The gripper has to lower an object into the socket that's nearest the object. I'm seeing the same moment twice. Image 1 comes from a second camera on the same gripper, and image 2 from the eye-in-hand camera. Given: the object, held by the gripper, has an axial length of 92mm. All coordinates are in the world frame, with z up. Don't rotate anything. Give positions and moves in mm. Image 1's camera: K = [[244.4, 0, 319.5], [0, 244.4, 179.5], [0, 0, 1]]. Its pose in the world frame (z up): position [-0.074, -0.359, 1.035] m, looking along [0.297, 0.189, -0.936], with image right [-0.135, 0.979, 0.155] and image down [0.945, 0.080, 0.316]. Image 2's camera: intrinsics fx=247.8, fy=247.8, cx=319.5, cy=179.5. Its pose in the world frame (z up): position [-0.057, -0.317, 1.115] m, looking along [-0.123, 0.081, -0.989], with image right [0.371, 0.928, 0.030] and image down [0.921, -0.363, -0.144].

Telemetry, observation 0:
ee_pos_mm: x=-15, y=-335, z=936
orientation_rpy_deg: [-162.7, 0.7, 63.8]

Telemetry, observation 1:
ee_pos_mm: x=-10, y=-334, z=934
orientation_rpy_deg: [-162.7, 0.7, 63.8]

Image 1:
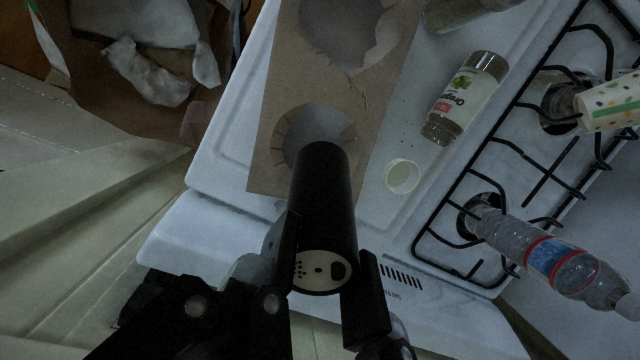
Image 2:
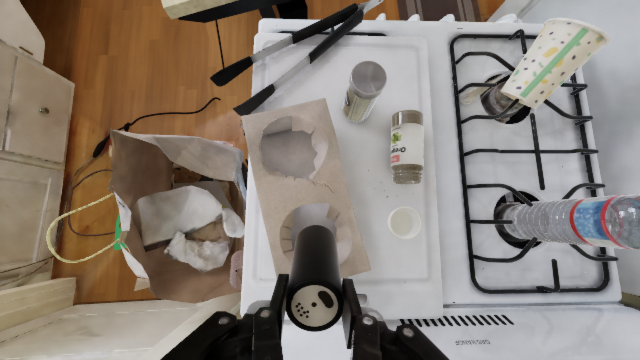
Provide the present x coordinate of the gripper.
-10 mm
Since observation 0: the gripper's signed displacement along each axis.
x=5, y=1, z=-2
